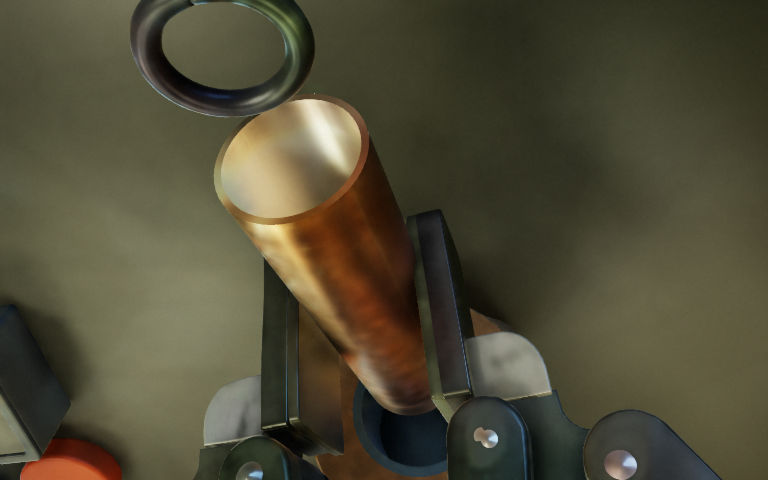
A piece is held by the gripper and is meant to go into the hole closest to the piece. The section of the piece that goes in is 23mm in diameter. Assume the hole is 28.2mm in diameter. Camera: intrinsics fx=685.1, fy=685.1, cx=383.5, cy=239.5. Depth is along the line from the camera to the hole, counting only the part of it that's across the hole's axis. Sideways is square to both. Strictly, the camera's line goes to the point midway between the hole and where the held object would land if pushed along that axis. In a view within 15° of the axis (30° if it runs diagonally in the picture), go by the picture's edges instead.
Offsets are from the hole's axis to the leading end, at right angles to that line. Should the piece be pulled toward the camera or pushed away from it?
pulled

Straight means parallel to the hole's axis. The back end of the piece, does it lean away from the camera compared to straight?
Yes
